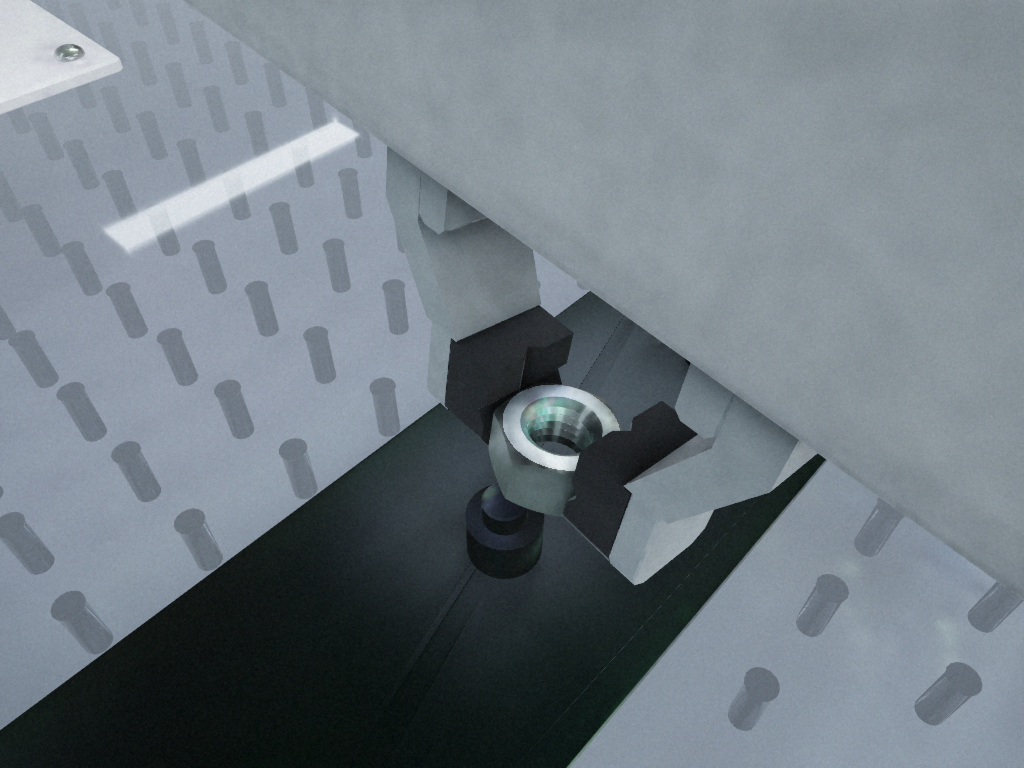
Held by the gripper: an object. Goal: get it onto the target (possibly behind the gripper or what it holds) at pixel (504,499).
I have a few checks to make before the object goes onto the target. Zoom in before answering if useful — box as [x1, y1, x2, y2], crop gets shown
[400, 350, 610, 560]
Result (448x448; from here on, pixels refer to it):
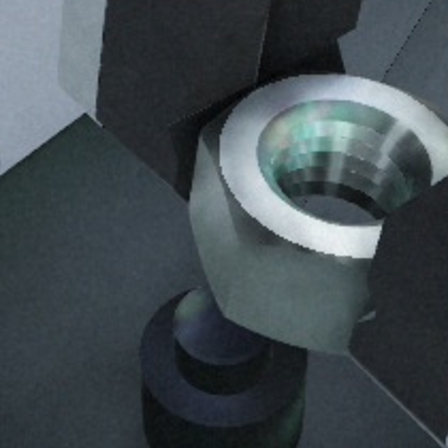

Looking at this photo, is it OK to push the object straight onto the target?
No. Swing the object's tail end 6° left and 5° to the near side, pivoting on its leading end. Move the object 7.6 mm left and 2.5 mm to the far side. Then slide it straight on.

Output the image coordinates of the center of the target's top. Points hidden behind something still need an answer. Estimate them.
(223, 319)

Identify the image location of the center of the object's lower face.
(322, 254)

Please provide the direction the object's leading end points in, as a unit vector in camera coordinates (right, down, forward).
[-0.12, 0.73, 0.67]

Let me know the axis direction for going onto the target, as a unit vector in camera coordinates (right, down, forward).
[-0.01, 0.68, 0.74]

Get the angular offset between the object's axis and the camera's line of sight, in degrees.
42°

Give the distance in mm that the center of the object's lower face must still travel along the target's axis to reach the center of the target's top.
13.0 mm

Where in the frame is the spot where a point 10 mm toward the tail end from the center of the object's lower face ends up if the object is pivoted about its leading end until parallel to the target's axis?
(329, 170)

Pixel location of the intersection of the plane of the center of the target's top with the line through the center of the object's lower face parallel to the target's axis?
(315, 349)

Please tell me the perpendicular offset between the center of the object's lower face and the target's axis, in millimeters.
8.0 mm
